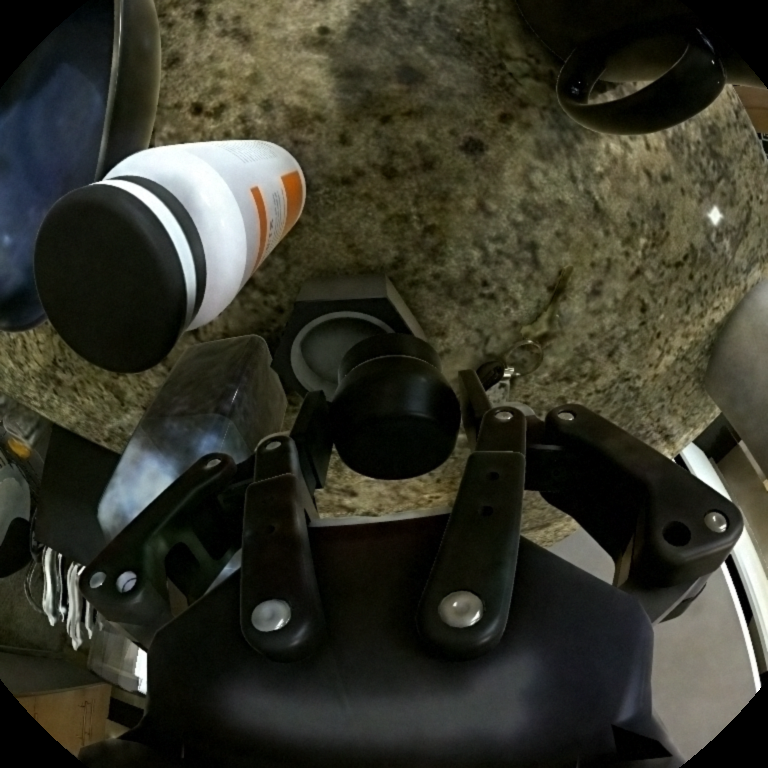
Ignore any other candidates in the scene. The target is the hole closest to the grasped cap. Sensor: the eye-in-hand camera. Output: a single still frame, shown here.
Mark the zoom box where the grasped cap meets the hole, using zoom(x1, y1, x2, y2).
zoom(280, 220, 580, 520)
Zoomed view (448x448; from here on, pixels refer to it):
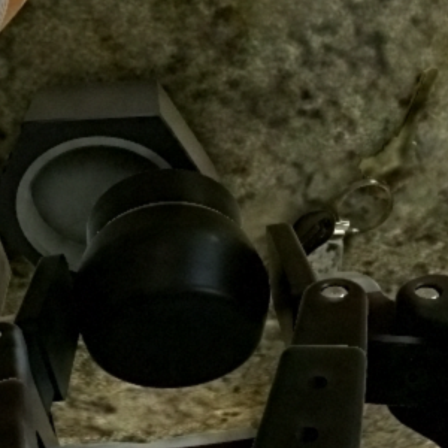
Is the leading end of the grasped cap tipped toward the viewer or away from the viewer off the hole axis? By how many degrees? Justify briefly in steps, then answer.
If it were straight, the grasped cap would be seen about 39° from end-on
It's seen about 43° from end-on
Its tail end leans 43 - 39 = 4° away from the viewer, so its leading end points toward the viewer
So: 4° toward
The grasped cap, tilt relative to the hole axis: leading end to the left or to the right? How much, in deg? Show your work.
Leading end at [165, 232]
30 mm back along its center line: [172, 309]
If it were straight, that would be at [170, 304]
The difference has a component of 2.0 px to the right
At about 3.82 px/mm, that's 2.0 / 3.82 = 0.5 mm
Its tail end leans asin(0.5 / 30) = 1° that way, so its leading end points to the left
So: 1° left
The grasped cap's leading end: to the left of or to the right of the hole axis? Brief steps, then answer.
Leading end at [165, 232], hole at [101, 213]
Gap along the axis ≈ 8.4 mm
Pushed straight in, it lands at [164, 215]
Its miss has a component of 62.6 px to the right
Scale that way ≈ 3.17 px/mm
Offset = 62.6 / 3.17 = 19.7 mm
So: Right
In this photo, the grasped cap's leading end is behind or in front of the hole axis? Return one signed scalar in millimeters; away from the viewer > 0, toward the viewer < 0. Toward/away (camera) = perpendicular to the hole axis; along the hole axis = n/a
0.7
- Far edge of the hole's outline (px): [104, 270]
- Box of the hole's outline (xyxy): [24, 145, 179, 270]
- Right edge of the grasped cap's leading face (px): [241, 231]
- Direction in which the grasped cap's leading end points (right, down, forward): [-0.05, -0.69, 0.72]
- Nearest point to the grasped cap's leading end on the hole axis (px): [100, 230]
